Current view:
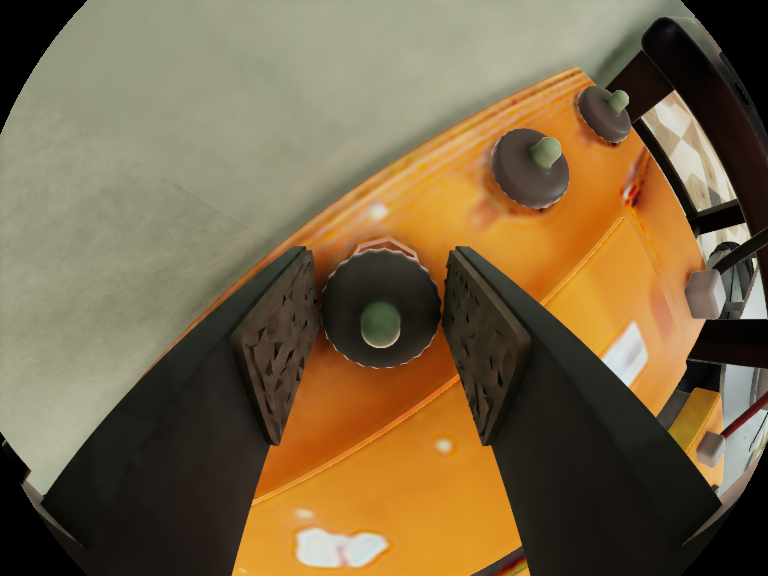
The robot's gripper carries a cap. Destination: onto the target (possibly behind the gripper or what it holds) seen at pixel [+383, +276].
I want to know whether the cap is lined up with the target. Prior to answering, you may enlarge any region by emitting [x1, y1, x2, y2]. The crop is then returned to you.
[250, 190, 500, 440]
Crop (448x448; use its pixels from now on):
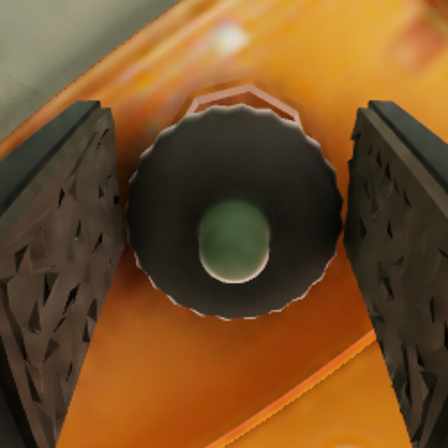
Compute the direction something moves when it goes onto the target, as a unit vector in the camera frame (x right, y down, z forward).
[0.01, 0.07, 1.00]
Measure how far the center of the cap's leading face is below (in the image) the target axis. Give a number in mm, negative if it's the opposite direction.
9.8
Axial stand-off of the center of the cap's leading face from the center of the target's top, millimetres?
Hard to tell from nearly end-on: roughly 0 to 10 mm. A look from the side would help.
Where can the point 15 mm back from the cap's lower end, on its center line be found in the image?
(234, 234)
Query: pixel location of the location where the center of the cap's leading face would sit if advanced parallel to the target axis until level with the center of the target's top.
(235, 207)
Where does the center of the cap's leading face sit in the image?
(234, 207)
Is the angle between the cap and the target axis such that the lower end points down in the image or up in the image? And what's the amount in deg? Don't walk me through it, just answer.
16° up
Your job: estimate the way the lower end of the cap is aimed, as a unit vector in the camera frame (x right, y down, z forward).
[-0.01, -0.20, 0.98]
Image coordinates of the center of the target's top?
(238, 154)
